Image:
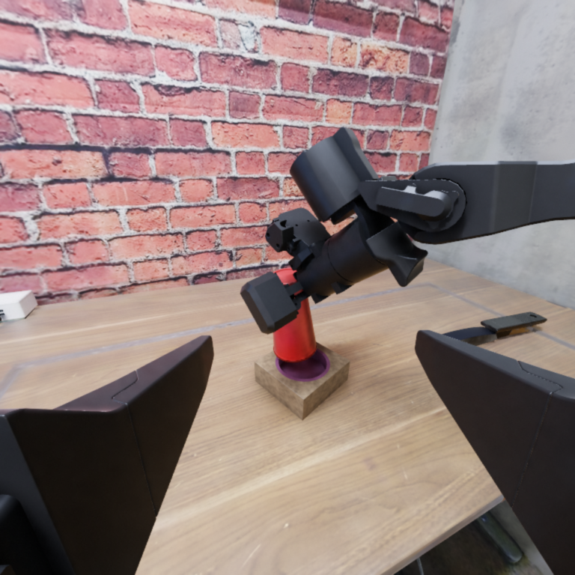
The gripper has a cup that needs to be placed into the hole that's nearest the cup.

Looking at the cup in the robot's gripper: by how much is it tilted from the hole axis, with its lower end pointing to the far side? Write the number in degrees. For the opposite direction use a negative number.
6
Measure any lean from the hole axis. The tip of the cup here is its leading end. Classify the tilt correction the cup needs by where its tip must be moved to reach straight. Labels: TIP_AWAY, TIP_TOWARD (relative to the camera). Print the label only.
TIP_TOWARD
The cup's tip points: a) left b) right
b
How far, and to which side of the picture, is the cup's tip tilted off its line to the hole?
7° to the right
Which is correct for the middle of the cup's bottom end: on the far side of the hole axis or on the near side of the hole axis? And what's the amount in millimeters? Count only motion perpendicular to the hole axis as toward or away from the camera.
Unclear from this view: probably between 16.0 mm to the far side and 27.0 mm to the far side. A closer look or another angle would help.
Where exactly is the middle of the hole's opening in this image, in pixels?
(302, 361)
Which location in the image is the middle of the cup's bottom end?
(295, 346)
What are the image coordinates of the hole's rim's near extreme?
(302, 378)
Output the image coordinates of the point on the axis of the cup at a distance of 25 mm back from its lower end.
(293, 335)
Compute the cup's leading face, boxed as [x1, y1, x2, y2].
[273, 332, 316, 362]
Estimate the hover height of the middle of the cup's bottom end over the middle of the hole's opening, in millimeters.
15.0
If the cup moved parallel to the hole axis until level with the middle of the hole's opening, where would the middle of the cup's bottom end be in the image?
(294, 353)
